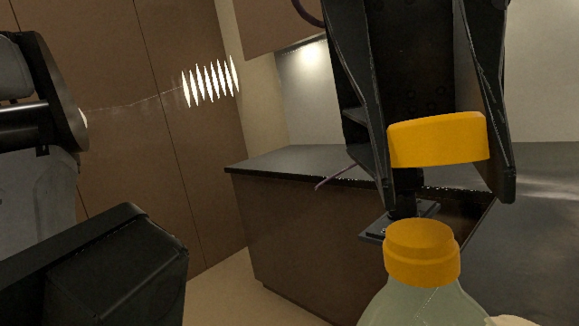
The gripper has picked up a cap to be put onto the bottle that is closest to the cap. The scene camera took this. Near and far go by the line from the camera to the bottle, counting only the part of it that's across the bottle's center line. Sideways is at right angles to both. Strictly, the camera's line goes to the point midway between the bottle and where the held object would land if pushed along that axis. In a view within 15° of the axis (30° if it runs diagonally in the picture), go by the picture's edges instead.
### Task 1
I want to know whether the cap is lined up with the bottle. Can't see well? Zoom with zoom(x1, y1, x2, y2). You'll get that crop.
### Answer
zoom(300, 50, 540, 290)
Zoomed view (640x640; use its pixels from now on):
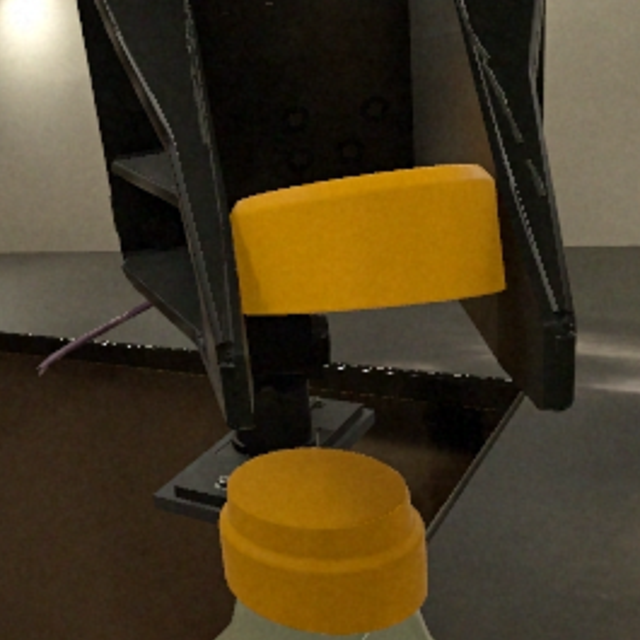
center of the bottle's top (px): (313, 483)
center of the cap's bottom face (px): (363, 301)
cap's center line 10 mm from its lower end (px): (355, 229)
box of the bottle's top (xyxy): [226, 446, 408, 527]
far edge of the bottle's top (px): (312, 446)
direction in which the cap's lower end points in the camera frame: [0.12, 0.99, 0.01]
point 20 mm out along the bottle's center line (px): (302, 368)
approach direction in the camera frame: [0.18, 0.96, 0.22]
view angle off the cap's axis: 87 deg
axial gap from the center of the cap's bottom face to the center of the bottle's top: 33 mm
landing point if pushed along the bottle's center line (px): (379, 515)
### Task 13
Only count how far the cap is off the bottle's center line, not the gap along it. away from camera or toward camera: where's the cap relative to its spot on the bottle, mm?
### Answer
toward camera, 9 mm
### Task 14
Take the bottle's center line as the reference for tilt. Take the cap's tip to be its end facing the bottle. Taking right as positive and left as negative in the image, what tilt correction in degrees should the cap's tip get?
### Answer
-2°
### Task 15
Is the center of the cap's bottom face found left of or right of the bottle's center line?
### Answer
right
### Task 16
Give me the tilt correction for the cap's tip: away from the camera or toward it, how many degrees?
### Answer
Away from the camera, 13°
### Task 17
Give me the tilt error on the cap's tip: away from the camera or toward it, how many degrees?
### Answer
Toward the camera, 13°
